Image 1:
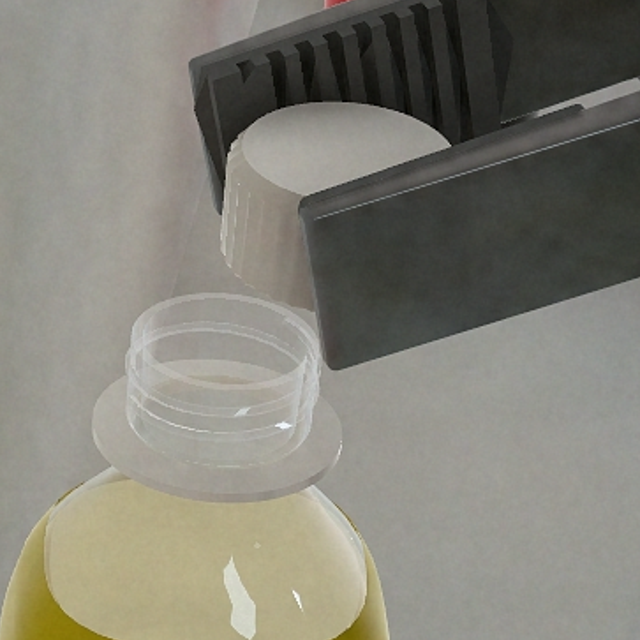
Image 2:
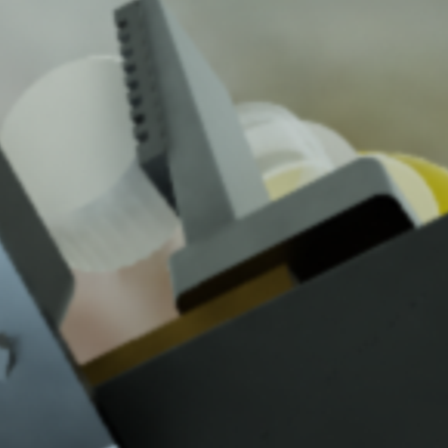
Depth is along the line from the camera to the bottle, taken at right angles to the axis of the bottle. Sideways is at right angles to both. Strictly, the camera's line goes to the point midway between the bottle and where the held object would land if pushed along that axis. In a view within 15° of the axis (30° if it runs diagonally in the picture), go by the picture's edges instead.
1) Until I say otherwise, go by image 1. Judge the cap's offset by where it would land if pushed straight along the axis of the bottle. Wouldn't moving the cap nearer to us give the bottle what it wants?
No

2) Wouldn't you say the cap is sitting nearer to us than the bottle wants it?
Yes

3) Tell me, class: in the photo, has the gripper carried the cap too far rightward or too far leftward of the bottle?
It has carried it too far rightward.

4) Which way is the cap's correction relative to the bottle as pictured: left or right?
Left
